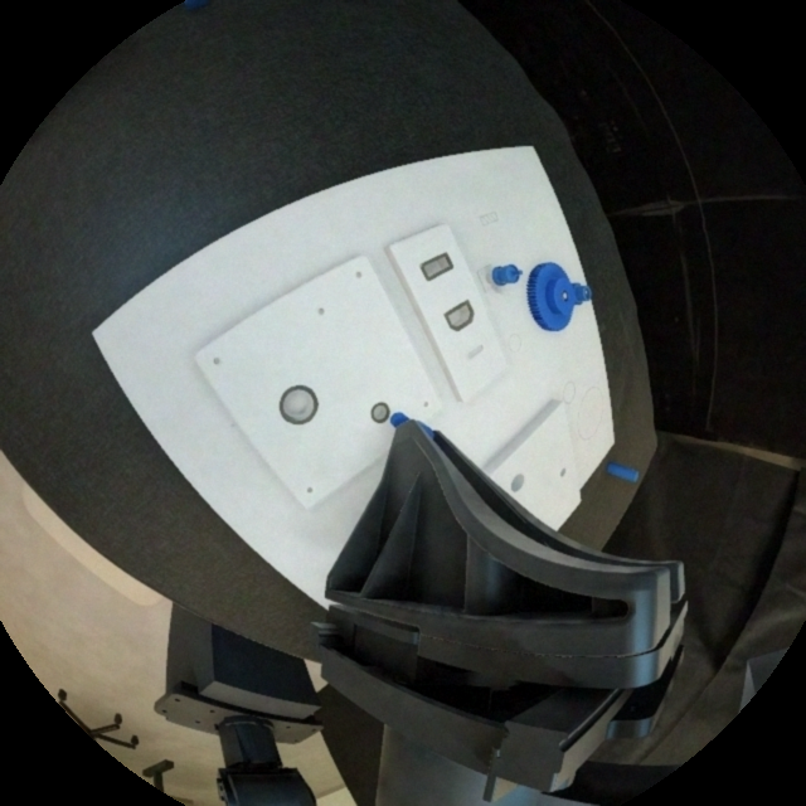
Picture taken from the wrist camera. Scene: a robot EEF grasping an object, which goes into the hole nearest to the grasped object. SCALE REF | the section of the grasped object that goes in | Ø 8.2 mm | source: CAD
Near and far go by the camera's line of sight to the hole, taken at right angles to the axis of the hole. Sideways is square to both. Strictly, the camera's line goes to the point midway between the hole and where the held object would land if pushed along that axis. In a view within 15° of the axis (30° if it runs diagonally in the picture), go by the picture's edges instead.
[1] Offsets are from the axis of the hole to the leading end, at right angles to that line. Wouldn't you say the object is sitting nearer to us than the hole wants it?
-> Yes
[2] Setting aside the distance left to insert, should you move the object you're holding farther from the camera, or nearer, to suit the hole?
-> Farther
